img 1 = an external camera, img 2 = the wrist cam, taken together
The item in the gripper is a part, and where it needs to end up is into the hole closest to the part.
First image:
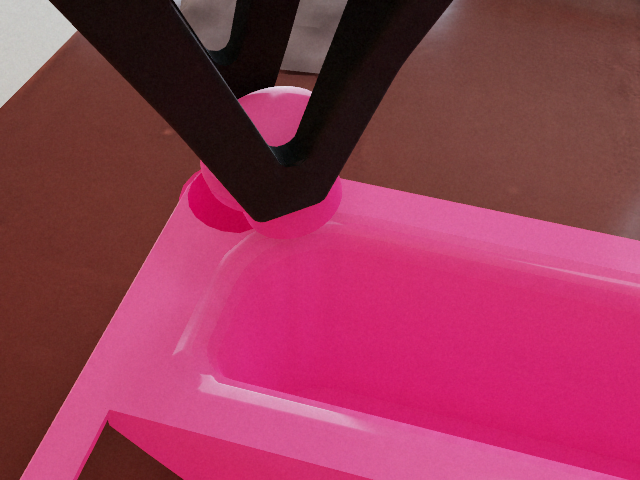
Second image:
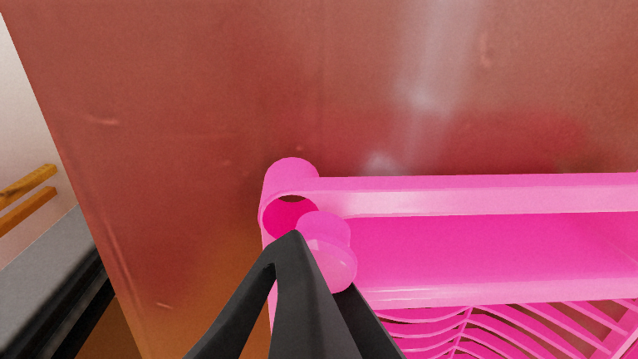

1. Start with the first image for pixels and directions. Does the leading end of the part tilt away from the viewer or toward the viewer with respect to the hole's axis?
Away

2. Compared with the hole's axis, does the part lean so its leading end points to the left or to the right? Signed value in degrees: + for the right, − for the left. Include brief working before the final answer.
Leading end at (293, 197)
20 mm back along its center line: (266, 134)
If it were straight, that would be at (295, 124)
The difference has a component of 29.4 px to the left
At about 5.1 px/mm, that's 29.4 / 5.1 = 5.8 mm
Its tail end leans asin(5.8 / 20) = 17° that way, so its leading end points to the right
Answer: 17

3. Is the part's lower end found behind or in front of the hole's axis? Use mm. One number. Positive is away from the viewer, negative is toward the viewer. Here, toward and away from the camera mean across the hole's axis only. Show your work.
The first image: leading end at (293, 197), hole at (241, 195)
The second image: leading end at (323, 230), hole at (291, 219)
Let g be the gap along the axis, d the offset away from the first image's camera, and s the offset to the right in the first image
s ≈ 11.5 mm
In the first image it looks -1.0 mm out along the axis: 0.73 g + 0.68 d - 0.03 s = -1.0
In the second image it looks 4.3 mm out along the axis: 0.6 g - 0.76 d - 0.26 s = 4.3
Solving: g = 4.6 mm, d = -5.9 mm
Answer: -5.9

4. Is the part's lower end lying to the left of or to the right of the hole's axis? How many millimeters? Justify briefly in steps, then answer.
Leading end at (293, 197), hole at (241, 195)
Gap along the axis ≈ 4.7 mm
Pushed straight in, it lands at (292, 213)
Its miss has a component of 51.3 px to the right
Scale that way ≈ 4.46 px/mm
Offset = 51.3 / 4.46 = 11.5 mm
Answer: 11.5 mm right
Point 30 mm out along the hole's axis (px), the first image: (237, 83)
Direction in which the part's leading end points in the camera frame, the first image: [0.23, 0.57, 0.79]
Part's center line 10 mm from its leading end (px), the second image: (319, 250)
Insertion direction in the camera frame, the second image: [-0.07, -0.48, 0.87]
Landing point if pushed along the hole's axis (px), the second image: (322, 222)

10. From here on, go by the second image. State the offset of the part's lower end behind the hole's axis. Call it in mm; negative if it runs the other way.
2.9

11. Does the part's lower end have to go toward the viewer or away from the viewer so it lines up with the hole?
Toward
